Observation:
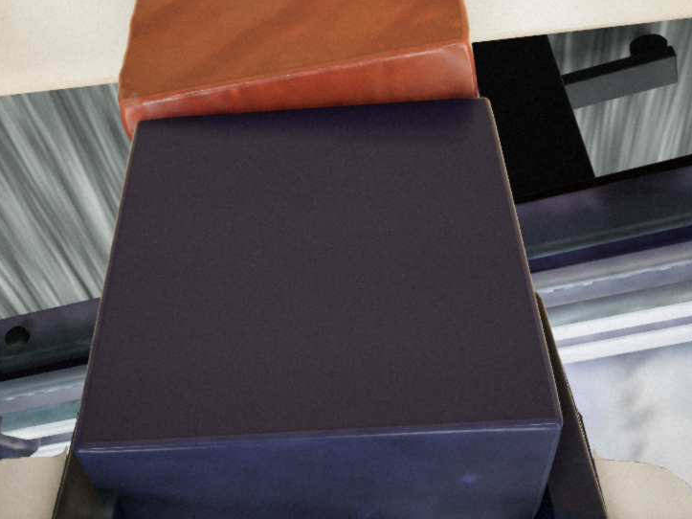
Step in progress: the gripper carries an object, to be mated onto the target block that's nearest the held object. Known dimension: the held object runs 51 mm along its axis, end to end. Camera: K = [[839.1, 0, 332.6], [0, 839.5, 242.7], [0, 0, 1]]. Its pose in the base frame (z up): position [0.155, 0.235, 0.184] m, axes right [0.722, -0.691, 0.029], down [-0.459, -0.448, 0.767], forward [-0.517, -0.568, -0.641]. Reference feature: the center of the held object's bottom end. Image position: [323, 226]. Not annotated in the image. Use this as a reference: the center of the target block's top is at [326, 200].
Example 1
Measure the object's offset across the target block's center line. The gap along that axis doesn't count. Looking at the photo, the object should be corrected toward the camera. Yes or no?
Yes
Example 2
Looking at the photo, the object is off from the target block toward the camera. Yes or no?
No
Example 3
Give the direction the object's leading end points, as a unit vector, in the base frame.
[-0.01, -0.02, -1.00]
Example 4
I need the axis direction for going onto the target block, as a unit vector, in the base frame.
[0.00, 0.00, -1.00]
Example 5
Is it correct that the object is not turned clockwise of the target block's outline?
No
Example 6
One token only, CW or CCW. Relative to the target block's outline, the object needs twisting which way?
CCW
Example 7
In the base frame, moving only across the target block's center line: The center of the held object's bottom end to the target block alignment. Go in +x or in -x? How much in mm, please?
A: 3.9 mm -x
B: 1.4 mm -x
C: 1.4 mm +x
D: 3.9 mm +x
D
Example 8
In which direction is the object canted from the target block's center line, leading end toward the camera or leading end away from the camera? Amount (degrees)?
away, 1°
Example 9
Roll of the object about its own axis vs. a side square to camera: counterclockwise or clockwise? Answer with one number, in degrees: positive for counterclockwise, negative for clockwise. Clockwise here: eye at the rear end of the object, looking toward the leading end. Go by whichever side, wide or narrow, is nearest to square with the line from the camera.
3
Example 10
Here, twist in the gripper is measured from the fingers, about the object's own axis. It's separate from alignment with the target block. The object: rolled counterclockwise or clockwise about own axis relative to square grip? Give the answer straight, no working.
counterclockwise
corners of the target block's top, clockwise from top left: [110, 108], [467, 37], [495, 272], [227, 314]
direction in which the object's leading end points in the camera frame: [-0.02, -0.75, 0.66]
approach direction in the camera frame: [-0.03, -0.77, 0.64]
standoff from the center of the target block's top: 0.9 mm
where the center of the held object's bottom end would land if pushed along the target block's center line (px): [323, 221]
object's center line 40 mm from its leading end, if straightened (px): [330, 459]
